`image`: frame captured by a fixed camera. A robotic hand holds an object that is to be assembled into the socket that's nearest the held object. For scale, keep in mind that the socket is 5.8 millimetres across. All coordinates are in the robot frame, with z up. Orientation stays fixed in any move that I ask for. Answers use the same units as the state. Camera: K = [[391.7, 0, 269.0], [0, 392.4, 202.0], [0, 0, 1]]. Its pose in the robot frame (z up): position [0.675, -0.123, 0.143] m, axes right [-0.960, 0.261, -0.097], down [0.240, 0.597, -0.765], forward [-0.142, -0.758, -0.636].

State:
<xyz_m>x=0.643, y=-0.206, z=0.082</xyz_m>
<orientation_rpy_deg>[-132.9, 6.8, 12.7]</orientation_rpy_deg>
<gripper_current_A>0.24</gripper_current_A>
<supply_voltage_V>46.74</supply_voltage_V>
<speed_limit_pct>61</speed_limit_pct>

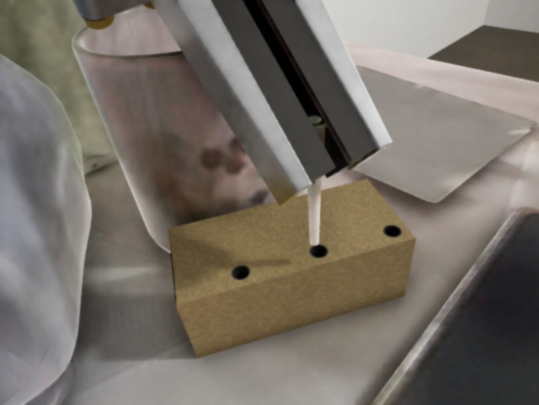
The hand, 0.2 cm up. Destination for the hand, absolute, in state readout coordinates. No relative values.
x=0.643, y=-0.206, z=0.084
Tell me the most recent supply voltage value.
46.74 V
